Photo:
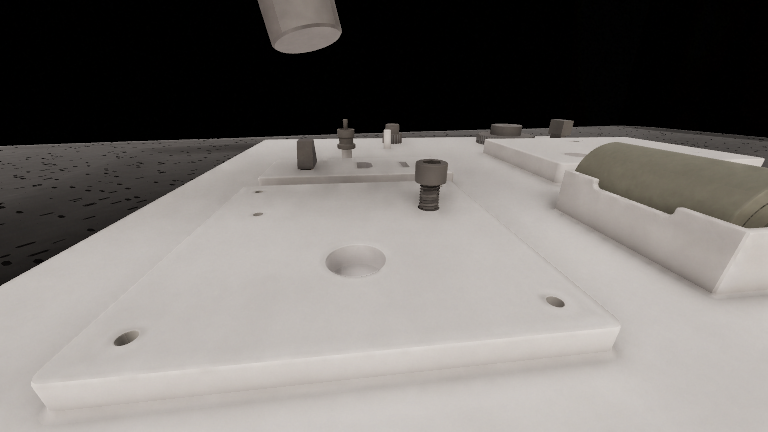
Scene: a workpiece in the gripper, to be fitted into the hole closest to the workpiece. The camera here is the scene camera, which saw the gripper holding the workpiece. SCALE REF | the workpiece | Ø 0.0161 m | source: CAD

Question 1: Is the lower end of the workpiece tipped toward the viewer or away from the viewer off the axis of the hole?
toward
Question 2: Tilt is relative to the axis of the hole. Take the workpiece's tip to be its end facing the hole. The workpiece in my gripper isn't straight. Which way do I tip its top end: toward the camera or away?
Toward the camera.
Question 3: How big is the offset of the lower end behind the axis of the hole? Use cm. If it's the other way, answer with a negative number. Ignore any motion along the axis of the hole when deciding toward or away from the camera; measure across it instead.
0.7
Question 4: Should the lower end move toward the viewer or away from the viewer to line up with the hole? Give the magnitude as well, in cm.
toward, 0.7 cm
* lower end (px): (308, 41)
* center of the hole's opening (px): (355, 258)
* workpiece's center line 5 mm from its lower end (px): (301, 16)
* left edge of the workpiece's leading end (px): (273, 48)
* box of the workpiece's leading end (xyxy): [272, 25, 342, 54]
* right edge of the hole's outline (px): (385, 256)
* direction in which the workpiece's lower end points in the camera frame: [0.23, 0.93, 0.29]
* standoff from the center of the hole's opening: 5.5 cm
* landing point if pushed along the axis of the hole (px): (326, 249)
